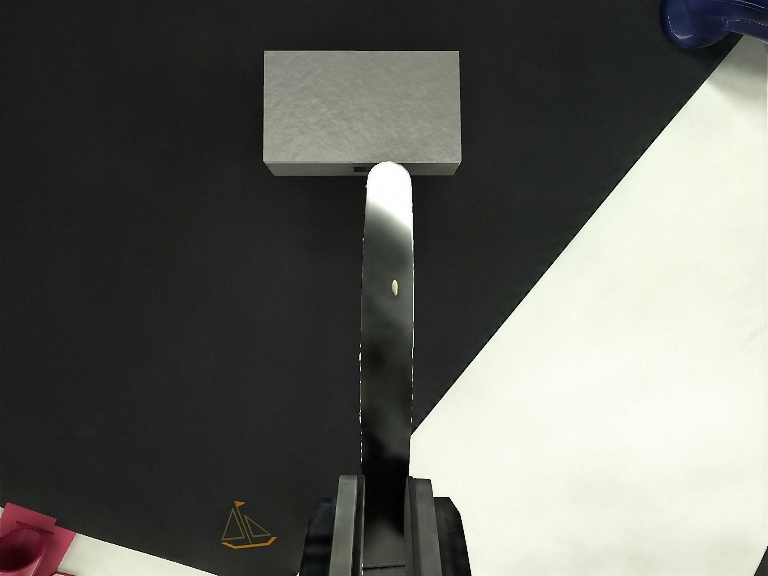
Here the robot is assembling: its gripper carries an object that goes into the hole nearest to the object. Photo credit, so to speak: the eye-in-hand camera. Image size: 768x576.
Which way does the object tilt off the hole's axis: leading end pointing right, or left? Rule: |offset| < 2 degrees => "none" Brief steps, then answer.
Leading end at (388, 163)
50 mm back along its center line: (387, 343)
If it were straight, that would be at (390, 345)
The difference has a component of 3.2 px left
At about 3.63 px/mm, that's 3.2 / 3.63 = 0.9 mm
Its tail end leans asin(0.9 / 50) = 1° that way, so its leading end points right
Answer: none
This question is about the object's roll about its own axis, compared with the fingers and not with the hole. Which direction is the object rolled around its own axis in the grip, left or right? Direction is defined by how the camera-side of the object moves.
Right
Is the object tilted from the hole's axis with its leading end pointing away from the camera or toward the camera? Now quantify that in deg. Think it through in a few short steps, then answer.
If it were straight, the object would be seen about 69° from end-on
It's seen about 75° from end-on
Its tail end leans 75 - 69 = 6° away from the camera, so its leading end points toward the camera
Answer: Toward, 6 degrees
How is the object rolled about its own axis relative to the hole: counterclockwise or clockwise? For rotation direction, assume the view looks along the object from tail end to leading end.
Clockwise
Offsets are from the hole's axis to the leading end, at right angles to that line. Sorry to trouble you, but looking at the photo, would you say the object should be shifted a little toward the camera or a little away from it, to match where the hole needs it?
away
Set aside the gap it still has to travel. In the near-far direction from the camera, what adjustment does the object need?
Move it farther from the camera.
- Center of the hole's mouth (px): (378, 169)
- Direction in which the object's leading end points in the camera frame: [0.01, -1.00, -0.04]
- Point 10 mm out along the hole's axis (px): (379, 202)
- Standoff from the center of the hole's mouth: 1.2 mm
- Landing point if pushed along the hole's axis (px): (388, 159)
